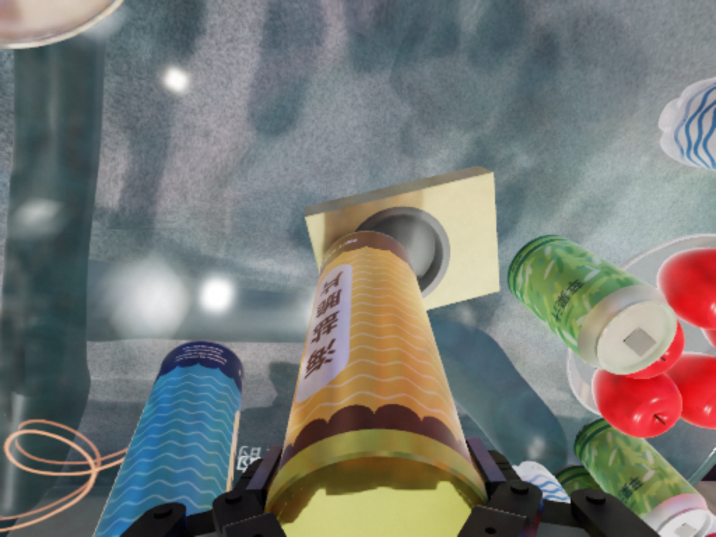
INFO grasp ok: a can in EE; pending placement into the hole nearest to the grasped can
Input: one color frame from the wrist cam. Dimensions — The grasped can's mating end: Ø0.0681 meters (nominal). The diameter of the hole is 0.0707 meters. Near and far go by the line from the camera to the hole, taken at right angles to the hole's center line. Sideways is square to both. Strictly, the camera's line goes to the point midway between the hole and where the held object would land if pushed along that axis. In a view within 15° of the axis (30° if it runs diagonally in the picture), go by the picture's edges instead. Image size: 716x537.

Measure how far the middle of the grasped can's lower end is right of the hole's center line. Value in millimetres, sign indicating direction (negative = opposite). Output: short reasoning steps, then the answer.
Leading end at (366, 274), hole at (398, 259)
Gap along the axis ≈ 9.9 mm
Pushed straight in, it lands at (364, 269)
Its miss has a component of 34.3 px left
Scale that way ≈ 1.33 px/mm
Offset = 34.3 / 1.33 = 25.8 mm
=> -25.8

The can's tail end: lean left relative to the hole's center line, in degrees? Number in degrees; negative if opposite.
8

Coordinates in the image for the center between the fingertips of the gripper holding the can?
(376, 466)

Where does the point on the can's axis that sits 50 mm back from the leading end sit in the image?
(368, 307)

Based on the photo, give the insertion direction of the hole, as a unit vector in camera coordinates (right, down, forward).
[-0.17, -0.40, 0.90]

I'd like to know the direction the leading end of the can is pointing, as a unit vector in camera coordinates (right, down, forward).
[0.00, -0.39, 0.92]

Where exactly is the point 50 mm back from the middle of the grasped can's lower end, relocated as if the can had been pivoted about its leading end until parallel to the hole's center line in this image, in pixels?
(382, 308)

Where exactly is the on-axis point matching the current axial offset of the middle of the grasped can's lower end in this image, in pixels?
(401, 265)
